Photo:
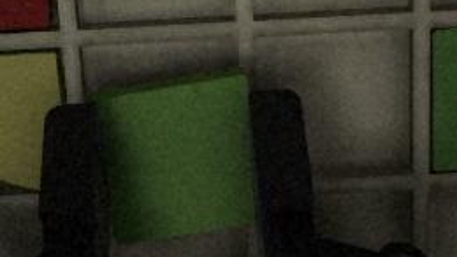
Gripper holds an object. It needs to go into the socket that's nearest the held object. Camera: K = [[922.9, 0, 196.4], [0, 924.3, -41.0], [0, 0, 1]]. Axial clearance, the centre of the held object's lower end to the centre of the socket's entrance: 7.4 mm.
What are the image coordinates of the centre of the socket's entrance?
(163, 116)

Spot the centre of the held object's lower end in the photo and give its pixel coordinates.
(179, 152)

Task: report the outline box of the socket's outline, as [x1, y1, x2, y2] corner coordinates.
[77, 37, 245, 191]

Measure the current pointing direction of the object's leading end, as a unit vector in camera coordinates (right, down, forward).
[-0.01, -0.24, 0.97]

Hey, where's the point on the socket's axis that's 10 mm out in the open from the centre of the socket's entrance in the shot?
(161, 141)

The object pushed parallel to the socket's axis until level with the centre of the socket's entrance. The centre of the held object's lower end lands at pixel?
(180, 133)

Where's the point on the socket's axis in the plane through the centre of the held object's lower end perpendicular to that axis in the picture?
(161, 134)

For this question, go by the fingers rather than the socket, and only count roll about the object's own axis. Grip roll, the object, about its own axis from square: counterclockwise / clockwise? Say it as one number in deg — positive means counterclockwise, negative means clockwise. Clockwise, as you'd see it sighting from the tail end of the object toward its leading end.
+6

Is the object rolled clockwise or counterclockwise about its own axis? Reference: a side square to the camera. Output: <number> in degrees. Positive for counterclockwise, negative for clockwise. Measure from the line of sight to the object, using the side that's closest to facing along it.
+11

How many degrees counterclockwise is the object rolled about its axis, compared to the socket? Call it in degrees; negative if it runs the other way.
+7

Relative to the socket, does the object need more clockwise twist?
Yes.

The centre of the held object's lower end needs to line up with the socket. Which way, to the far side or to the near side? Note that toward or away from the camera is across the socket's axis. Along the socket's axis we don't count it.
near side

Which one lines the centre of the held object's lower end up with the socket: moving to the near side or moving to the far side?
near side
